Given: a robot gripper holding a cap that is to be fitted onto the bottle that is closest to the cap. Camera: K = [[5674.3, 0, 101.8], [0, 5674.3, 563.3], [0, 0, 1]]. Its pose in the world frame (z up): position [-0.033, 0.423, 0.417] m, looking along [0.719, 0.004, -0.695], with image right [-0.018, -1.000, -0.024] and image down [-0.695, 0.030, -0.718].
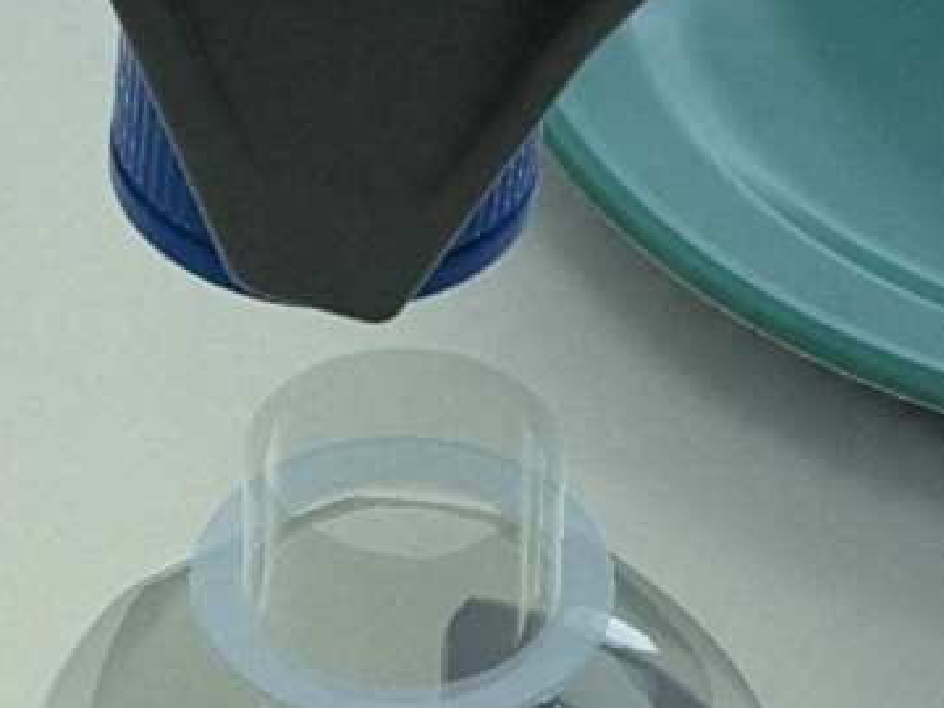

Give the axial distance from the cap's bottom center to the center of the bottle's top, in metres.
0.0280 m

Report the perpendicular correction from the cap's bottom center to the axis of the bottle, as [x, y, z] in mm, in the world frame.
[0.6, -6.2, 0.0]

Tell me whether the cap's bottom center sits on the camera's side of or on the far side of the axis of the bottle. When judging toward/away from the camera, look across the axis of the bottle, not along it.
Camera's side

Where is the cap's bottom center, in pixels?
(322, 171)

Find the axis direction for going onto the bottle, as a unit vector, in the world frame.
[0.00, 0.00, -1.00]

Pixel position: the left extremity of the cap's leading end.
(107, 158)

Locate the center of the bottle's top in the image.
(404, 455)

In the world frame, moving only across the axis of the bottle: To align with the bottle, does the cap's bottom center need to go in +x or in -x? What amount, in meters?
+x, 0.0006 m

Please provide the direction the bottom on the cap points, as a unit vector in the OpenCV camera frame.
[-0.04, 0.72, 0.69]

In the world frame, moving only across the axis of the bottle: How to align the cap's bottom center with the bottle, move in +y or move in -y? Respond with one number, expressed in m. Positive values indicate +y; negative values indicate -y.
-0.0062

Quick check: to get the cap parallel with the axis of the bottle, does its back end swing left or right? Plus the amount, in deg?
Left, 4°

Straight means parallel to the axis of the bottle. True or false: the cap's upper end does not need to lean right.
true
